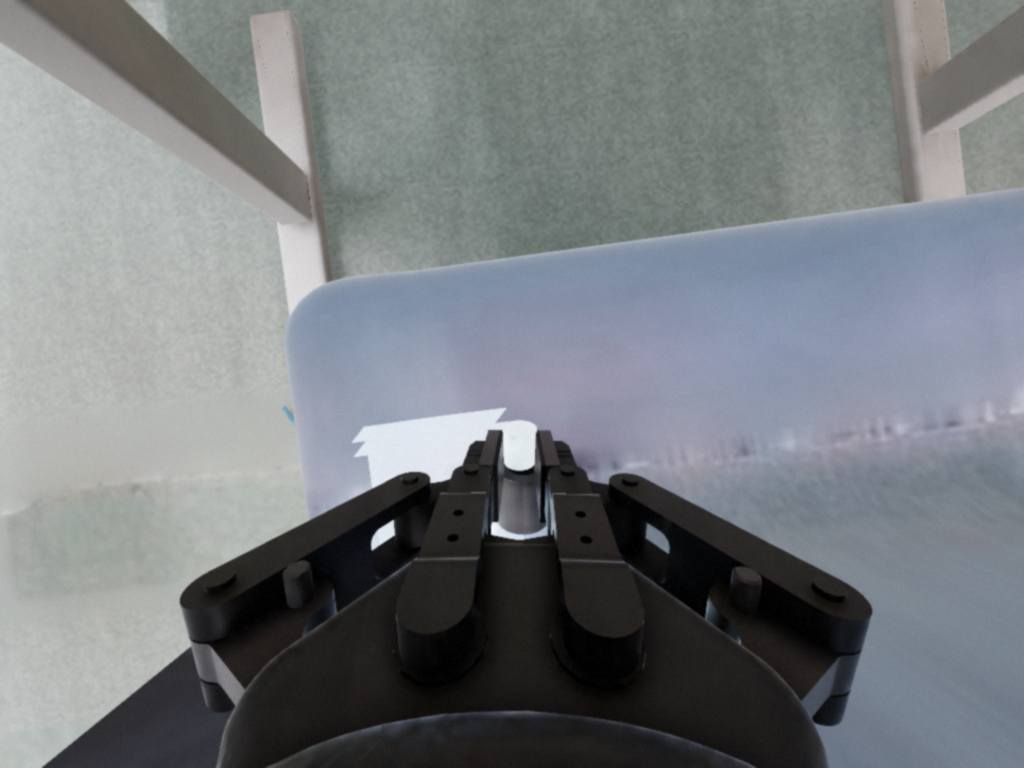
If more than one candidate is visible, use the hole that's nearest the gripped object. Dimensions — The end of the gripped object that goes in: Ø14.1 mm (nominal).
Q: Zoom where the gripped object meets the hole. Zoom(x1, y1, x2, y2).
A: zoom(470, 390, 600, 520)
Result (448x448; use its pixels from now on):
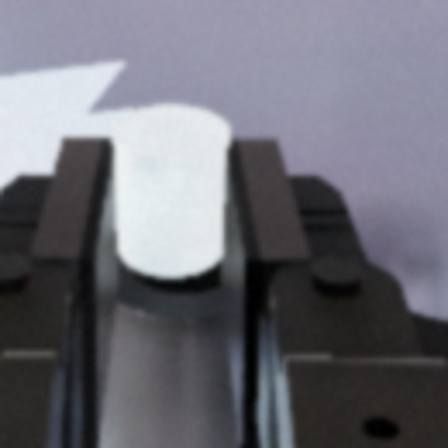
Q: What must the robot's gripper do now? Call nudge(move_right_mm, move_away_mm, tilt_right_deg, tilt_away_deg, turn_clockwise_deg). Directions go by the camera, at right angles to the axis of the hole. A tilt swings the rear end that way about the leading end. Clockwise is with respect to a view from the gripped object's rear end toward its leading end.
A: nudge(1.6, 8.2, 1, 1, 0)
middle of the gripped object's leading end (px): (170, 251)
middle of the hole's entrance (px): (183, 262)
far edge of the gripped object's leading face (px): (171, 223)
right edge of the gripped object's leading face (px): (224, 251)
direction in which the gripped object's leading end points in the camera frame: [0.00, 0.94, 0.33]
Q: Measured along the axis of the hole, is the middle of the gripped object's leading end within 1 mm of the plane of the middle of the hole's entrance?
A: no
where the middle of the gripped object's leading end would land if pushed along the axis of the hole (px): (170, 295)
